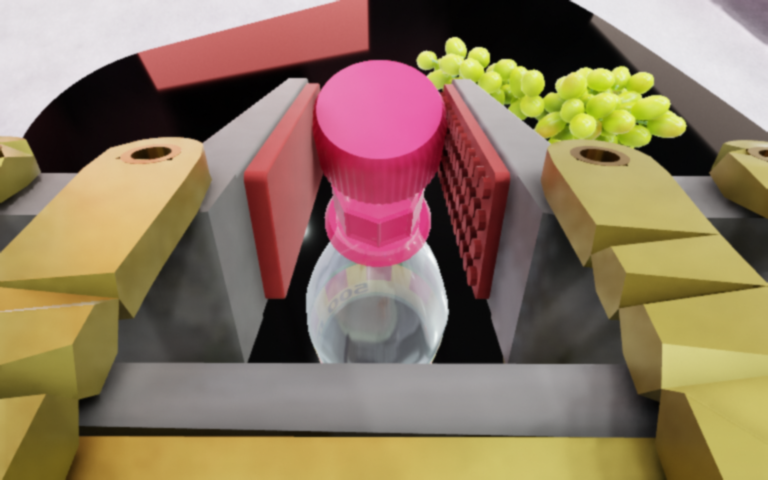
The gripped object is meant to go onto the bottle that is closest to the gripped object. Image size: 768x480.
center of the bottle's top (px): (378, 184)
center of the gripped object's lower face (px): (379, 151)
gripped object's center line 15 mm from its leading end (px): (379, 109)
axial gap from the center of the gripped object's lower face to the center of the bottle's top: 10.2 mm
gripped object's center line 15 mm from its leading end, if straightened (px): (380, 104)
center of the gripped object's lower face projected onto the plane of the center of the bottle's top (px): (379, 177)
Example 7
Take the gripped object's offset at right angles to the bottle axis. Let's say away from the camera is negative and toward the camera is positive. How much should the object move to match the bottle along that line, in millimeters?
+2.4 mm
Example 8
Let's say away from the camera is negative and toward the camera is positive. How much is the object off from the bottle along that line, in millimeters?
-2.4 mm
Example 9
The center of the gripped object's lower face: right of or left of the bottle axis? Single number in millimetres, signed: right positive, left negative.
+0.2
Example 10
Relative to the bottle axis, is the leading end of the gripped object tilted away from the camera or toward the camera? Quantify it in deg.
away, 6 degrees
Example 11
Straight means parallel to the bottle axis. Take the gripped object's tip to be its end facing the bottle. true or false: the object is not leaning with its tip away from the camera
false
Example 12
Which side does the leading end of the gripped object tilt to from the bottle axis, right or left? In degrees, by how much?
right, 1 degree
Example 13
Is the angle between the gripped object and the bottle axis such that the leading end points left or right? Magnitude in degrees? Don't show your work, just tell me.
right, 1 degree
